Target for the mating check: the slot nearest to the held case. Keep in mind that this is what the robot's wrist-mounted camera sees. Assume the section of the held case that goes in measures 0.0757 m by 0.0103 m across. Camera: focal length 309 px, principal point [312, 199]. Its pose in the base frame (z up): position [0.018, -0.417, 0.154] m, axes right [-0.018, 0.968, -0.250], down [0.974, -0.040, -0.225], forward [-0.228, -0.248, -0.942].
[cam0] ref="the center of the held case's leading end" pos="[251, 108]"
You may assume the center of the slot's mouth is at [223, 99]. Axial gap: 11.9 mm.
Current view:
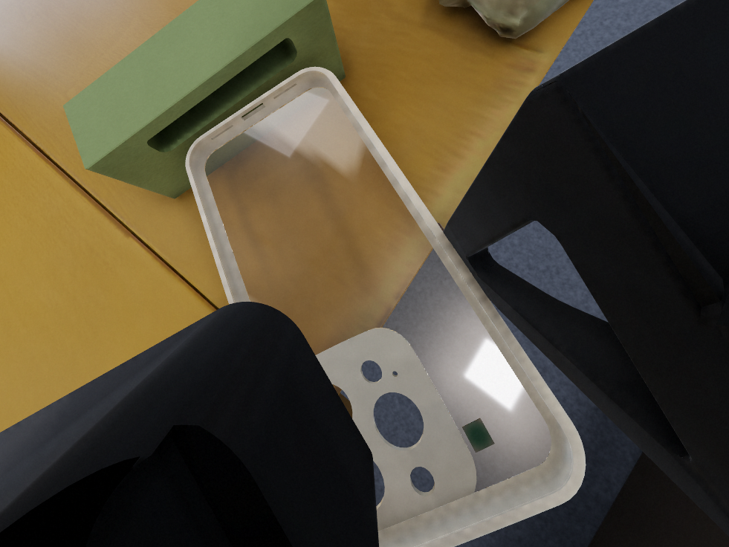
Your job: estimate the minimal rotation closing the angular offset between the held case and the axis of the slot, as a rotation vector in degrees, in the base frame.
[-3, 4, 4]
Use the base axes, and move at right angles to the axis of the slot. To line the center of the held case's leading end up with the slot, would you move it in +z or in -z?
+z
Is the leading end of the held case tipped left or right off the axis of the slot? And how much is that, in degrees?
Right, 5°
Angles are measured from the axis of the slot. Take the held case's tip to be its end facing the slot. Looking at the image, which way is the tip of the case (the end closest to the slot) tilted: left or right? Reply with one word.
right
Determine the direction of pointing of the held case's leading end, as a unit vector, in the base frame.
[-0.88, -0.47, -0.09]
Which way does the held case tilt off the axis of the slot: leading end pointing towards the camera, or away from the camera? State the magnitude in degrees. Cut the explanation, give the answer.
Away, 5°
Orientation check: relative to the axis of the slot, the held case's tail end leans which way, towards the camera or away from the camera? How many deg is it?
Towards, 5°
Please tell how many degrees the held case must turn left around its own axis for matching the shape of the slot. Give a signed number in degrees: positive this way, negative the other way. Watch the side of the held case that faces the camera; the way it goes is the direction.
-1
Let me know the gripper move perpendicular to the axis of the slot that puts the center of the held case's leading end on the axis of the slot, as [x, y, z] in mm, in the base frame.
[4.5, -6.9, 1.6]
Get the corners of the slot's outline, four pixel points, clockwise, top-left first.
[143, 143], [289, 35], [299, 57], [165, 154]
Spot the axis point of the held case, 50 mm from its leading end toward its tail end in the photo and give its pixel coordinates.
[295, 200]
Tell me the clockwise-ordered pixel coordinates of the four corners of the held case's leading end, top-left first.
[189, 140], [306, 63], [312, 77], [202, 149]
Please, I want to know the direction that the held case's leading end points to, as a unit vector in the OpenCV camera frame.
[-0.42, -0.81, 0.40]
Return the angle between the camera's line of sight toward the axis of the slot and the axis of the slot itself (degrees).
48°
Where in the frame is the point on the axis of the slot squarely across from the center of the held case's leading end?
[234, 117]
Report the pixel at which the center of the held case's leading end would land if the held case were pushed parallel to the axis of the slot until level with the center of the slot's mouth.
[239, 90]
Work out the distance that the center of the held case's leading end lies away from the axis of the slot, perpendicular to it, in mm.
8.4 mm
